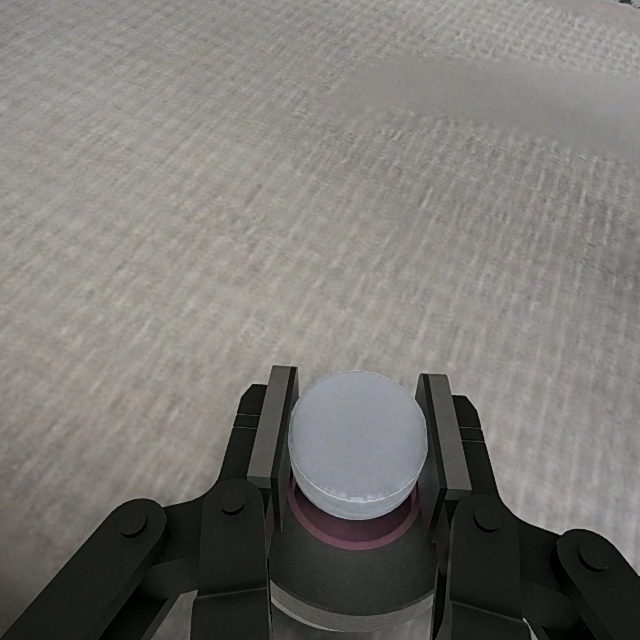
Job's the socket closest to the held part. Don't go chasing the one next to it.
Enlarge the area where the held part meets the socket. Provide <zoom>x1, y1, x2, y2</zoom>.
<zoom>210, 340, 490, 620</zoom>
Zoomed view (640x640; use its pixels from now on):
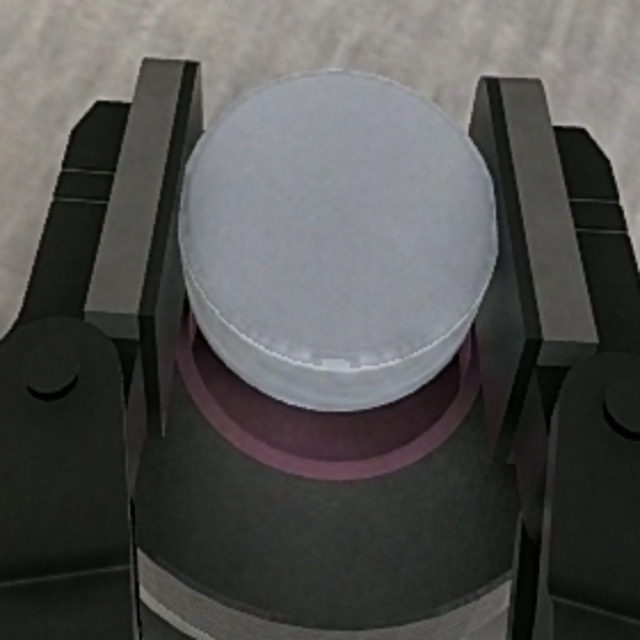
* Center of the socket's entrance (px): [329, 320]
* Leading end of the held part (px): [331, 262]
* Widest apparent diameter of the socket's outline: 284 px
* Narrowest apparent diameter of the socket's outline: 256 px
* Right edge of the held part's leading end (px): [478, 282]
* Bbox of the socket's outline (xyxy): [188, 201, 470, 462]
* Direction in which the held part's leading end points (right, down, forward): [0.01, 0.60, 0.80]
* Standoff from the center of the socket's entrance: 14.2 mm
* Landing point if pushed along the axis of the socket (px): [324, 323]
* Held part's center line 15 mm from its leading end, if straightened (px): [338, 187]

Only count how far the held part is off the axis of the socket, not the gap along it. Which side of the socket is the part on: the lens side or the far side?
the lens side

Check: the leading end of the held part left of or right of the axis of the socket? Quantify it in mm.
Left, 0.5 mm

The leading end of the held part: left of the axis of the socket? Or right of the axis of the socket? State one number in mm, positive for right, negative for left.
-0.5

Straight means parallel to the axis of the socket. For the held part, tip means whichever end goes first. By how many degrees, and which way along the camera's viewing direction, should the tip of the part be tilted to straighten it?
10° toward the camera

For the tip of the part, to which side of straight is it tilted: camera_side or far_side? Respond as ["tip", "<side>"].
["tip", "far_side"]
